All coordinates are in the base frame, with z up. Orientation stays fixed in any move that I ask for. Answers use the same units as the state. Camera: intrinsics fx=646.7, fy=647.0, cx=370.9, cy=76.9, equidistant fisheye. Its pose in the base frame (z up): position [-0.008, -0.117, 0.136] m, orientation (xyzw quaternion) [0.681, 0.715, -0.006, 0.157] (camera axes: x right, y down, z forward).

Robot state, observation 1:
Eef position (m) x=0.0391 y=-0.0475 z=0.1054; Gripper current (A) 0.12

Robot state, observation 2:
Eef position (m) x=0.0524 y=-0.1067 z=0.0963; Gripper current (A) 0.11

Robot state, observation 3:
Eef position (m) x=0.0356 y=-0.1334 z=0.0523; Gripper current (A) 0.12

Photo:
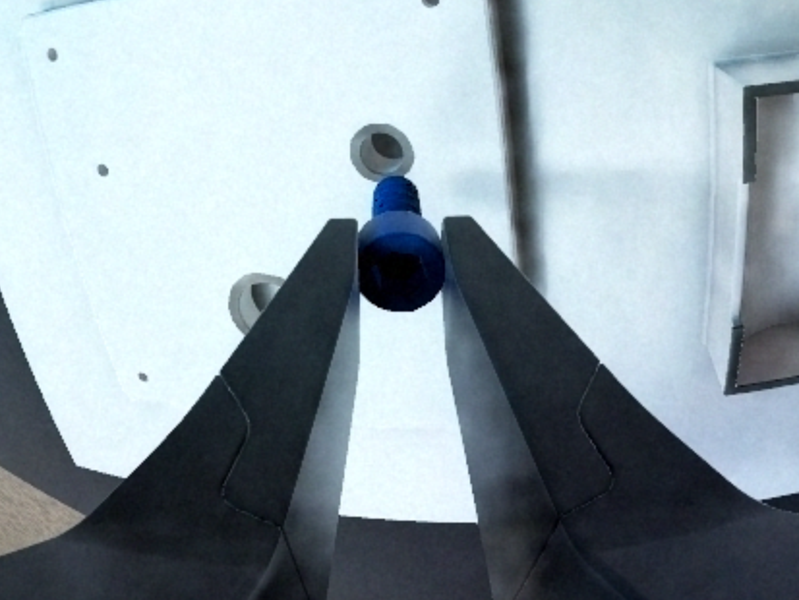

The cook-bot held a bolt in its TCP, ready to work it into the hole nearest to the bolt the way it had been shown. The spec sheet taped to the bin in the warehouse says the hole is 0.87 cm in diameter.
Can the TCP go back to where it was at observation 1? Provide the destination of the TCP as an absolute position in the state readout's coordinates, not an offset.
x=0.0391 y=-0.0475 z=0.1054
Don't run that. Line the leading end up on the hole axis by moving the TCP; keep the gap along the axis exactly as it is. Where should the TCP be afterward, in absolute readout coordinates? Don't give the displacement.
x=0.0329 y=-0.1391 z=0.0523
